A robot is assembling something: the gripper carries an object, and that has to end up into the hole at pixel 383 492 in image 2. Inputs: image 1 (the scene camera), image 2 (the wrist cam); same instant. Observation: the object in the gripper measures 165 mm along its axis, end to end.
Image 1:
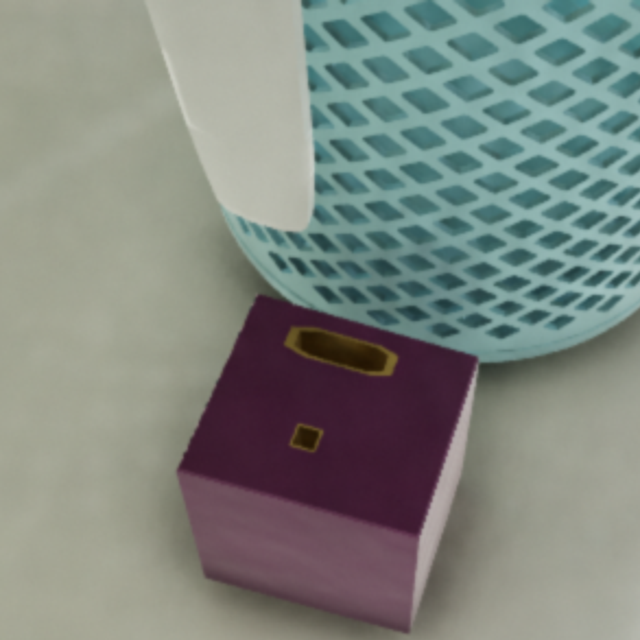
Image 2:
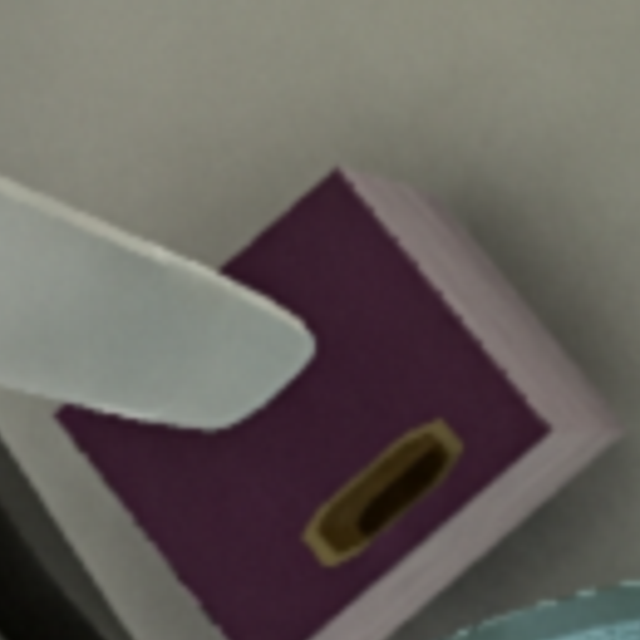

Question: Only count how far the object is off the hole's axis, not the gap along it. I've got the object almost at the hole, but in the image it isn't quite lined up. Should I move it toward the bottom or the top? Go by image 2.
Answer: bottom

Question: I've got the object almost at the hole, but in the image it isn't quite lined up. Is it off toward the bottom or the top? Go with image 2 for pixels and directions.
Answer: top

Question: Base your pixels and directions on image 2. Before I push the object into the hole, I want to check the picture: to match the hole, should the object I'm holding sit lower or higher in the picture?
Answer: lower

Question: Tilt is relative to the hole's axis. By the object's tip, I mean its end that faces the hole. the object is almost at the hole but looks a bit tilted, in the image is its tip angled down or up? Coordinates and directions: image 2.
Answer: its tip is angled down.

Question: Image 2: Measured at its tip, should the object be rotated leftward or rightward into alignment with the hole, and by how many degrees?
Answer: Leftward, 7°
